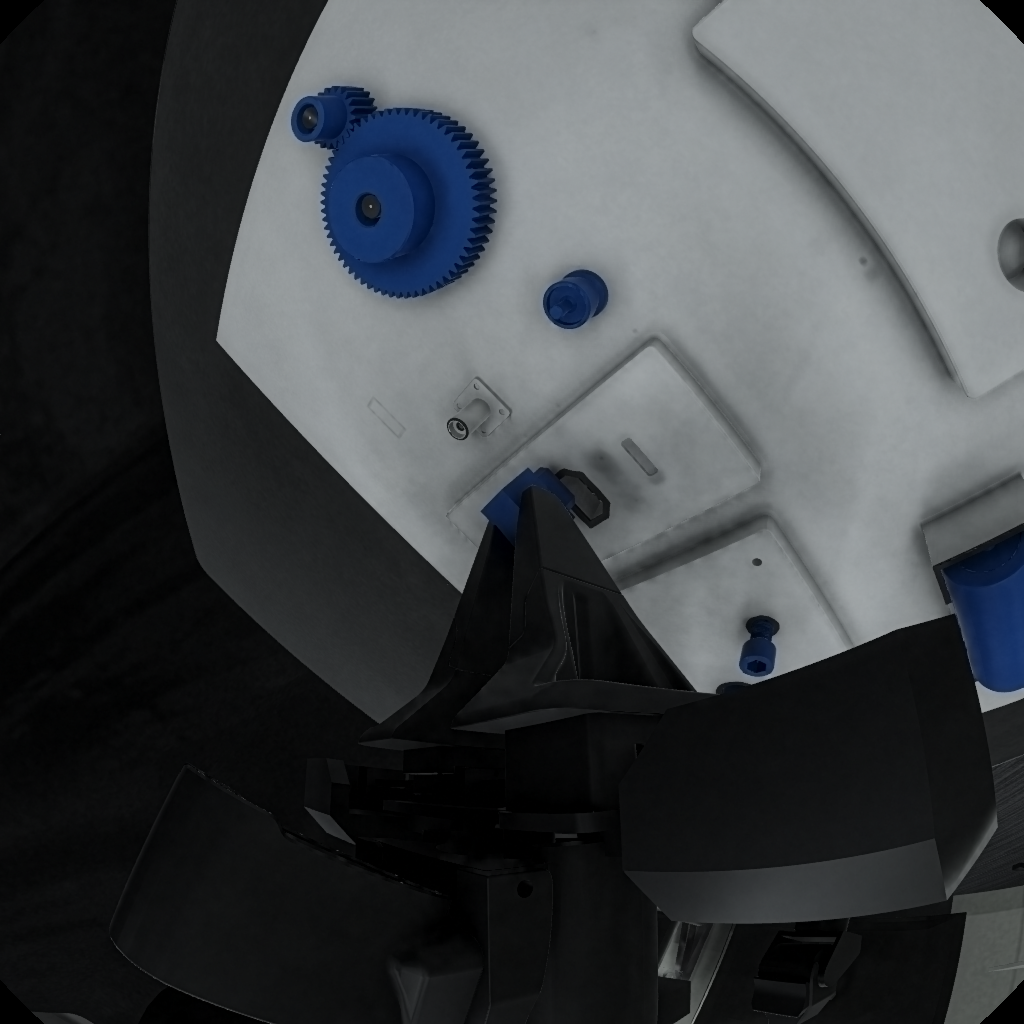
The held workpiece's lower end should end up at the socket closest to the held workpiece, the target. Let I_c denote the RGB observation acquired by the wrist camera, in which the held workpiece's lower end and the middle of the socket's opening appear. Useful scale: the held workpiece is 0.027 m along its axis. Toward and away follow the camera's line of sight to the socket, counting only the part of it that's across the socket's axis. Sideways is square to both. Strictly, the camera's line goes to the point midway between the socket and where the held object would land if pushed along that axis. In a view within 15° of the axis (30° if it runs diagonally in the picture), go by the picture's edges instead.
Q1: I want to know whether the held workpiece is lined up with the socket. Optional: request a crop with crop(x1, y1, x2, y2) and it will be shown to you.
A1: crop(430, 420, 630, 620)
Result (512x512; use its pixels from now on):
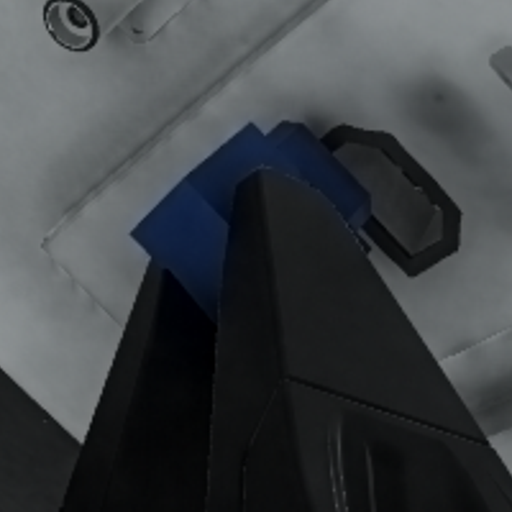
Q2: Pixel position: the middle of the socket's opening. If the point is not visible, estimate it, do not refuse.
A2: (388, 196)
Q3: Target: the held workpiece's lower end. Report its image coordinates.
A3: (318, 175)
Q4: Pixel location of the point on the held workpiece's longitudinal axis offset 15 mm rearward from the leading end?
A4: (266, 228)
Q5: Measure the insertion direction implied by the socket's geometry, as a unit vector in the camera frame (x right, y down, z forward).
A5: [0.45, -0.59, 0.67]
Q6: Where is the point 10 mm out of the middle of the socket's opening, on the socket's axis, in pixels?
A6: (360, 242)
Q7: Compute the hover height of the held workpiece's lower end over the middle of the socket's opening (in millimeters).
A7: 5
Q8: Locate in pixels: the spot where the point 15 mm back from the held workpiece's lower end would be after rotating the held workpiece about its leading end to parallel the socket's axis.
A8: (269, 245)
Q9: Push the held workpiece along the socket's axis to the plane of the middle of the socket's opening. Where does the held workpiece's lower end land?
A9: (332, 155)
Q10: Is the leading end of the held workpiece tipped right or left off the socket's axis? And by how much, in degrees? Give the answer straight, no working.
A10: 6° right
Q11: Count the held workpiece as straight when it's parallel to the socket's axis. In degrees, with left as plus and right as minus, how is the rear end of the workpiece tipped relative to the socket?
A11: +6°
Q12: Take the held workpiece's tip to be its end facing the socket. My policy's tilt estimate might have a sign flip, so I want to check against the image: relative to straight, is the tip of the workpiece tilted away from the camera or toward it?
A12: The tip is tilted away from the camera.
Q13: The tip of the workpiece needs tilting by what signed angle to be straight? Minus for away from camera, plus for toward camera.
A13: +8°
